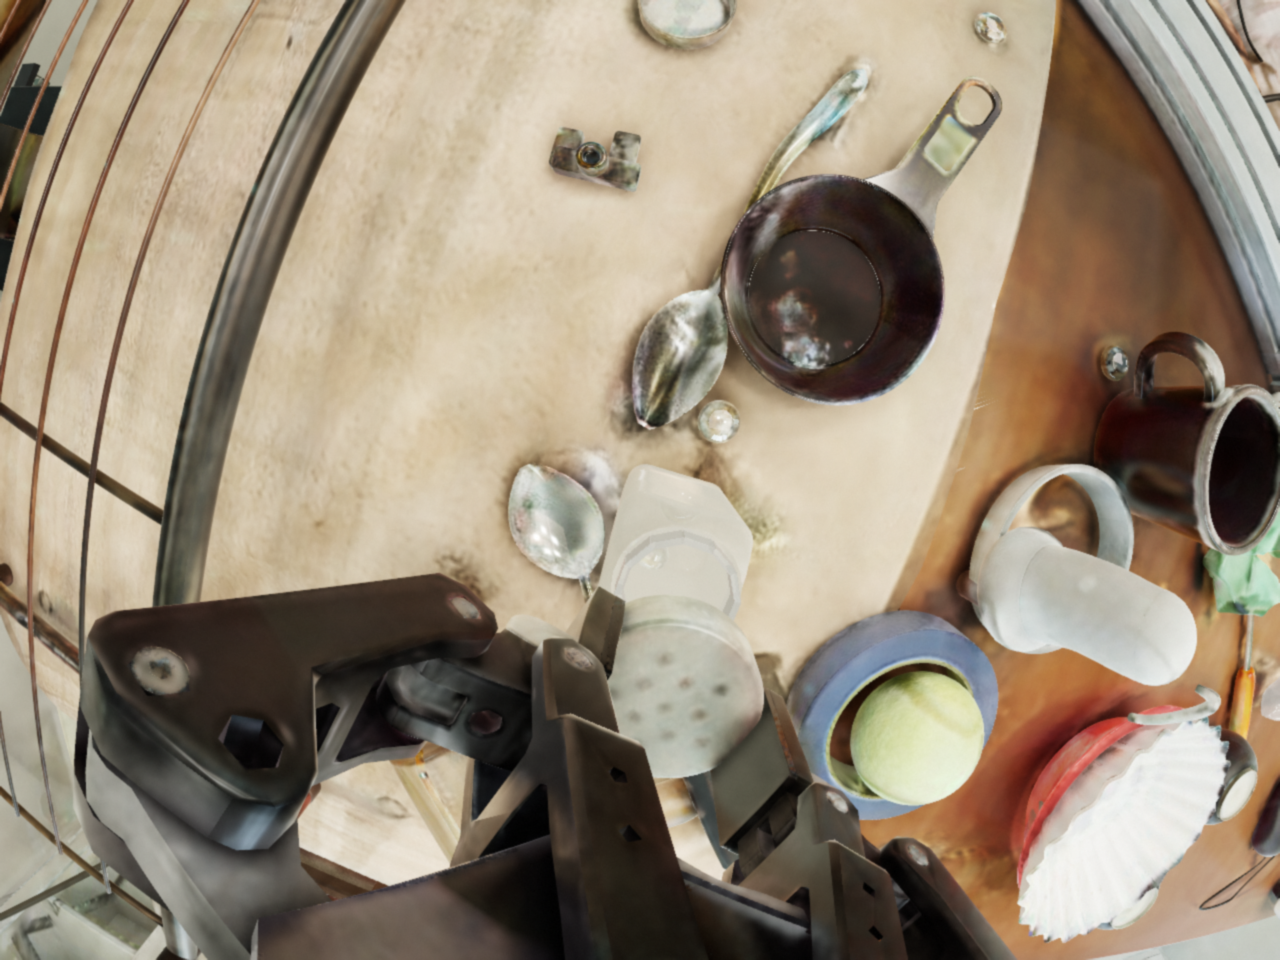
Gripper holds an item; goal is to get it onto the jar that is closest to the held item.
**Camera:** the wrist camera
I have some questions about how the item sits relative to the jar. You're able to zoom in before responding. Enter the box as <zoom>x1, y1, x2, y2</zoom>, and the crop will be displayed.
<zoom>490, 410, 860, 780</zoom>
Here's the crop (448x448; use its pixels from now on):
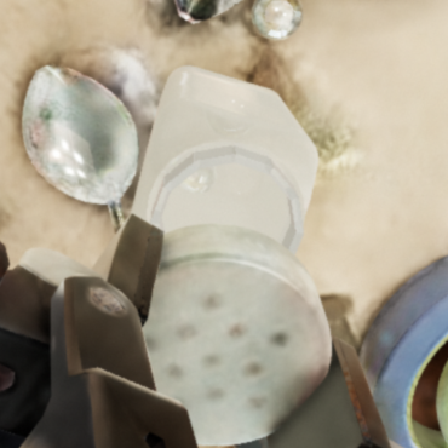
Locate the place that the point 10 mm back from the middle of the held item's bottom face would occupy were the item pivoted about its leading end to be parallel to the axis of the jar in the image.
(215, 342)
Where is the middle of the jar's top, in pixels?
(227, 228)
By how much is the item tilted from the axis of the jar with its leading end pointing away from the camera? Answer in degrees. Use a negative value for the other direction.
-1
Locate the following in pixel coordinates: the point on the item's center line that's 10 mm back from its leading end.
(214, 342)
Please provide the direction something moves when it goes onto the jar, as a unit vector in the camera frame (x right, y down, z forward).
[0.01, -0.16, 0.99]
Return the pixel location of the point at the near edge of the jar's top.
(220, 154)
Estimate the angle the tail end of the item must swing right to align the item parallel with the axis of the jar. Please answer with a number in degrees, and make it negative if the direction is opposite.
+1
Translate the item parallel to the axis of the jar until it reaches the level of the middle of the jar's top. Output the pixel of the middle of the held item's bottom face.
(210, 256)
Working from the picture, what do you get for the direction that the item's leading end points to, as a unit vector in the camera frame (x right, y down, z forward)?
[0.03, -0.17, 0.98]
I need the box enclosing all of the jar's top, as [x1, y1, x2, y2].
[151, 154, 302, 298]
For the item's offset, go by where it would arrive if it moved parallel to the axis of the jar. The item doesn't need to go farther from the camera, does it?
No, it doesn't.
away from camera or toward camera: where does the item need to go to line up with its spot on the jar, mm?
toward camera, 6.4 mm
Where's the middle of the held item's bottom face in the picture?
(214, 317)
